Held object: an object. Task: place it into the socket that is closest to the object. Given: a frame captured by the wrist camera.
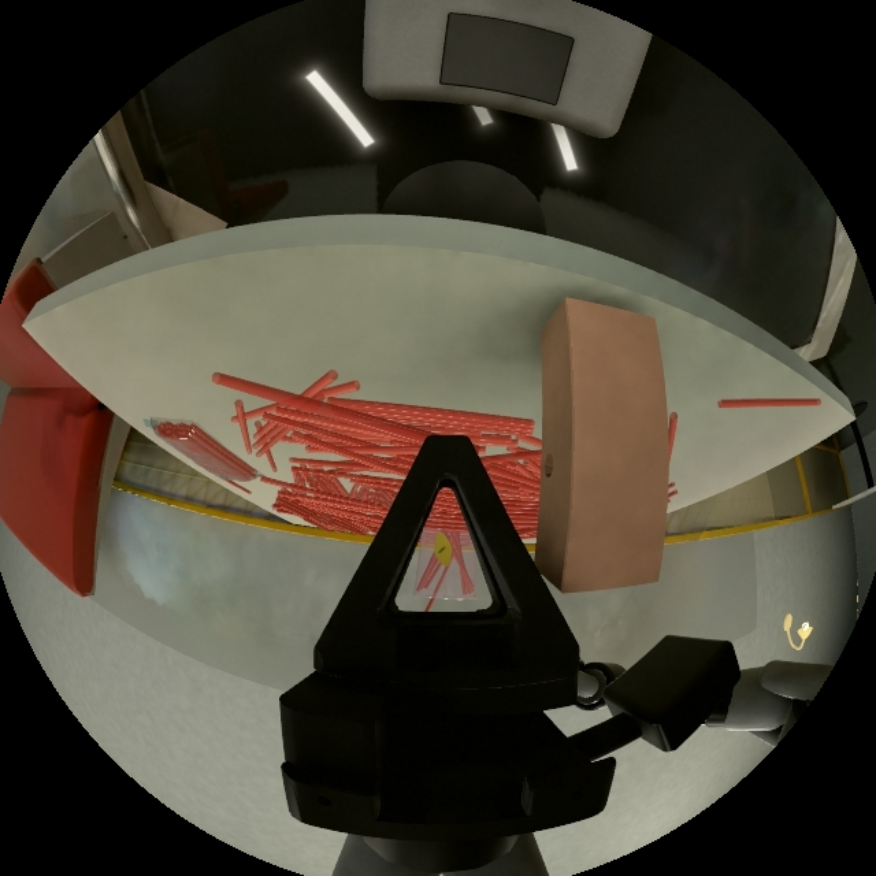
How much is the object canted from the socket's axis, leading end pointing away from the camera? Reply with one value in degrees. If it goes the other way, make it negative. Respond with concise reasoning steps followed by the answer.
If it were straight, the object would be seen about 83° from end-on
It's seen about 88° from end-on
Its tail end leans 88 - 83 = 5° farther from the camera, so its leading end points closer to the camera
So: -5

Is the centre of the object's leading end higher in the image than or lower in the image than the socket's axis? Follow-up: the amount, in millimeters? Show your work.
Leading end at (478, 453), socket at (548, 465)
Gap along the axis ≈ 25.5 mm
Pushed straight in, it lands at (547, 457)
Its miss has a component of 7.9 px up in the image
Scale that way ≈ 2.81 px/mm
Offset = 7.9 / 2.81 = 2.8 mm
So: 2.8 mm higher
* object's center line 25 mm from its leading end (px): (409, 433)
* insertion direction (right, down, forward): [1.00, 0.06, 0.00]
